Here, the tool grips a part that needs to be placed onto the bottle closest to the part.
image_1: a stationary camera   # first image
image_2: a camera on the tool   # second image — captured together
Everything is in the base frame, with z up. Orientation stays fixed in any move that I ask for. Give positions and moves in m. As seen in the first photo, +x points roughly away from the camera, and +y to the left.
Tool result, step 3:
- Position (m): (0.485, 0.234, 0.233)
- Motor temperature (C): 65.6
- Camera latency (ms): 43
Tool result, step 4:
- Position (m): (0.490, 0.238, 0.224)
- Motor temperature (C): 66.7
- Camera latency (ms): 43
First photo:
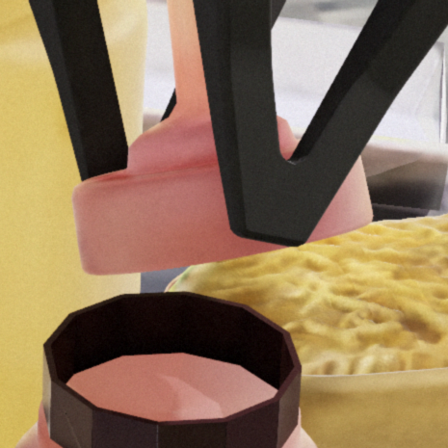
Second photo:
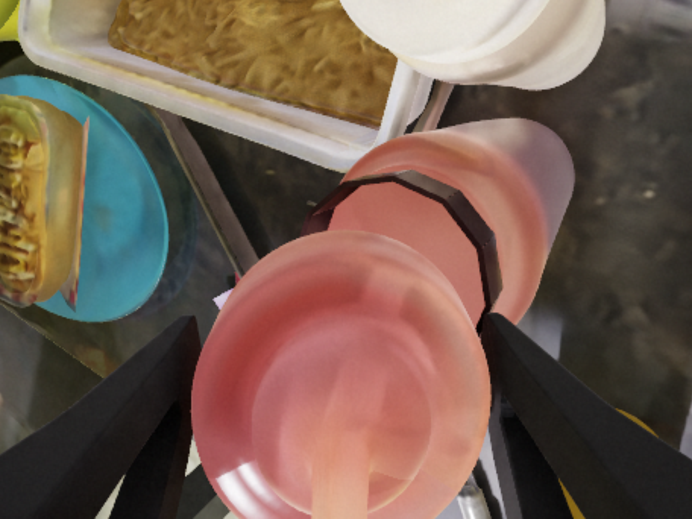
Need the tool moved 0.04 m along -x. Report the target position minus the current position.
(-0.040, 0.000, 0.000)

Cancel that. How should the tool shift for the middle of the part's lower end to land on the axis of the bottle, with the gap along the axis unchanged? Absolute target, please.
(0.486, 0.248, 0.224)

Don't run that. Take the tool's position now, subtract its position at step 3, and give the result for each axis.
(0.005, 0.004, -0.009)
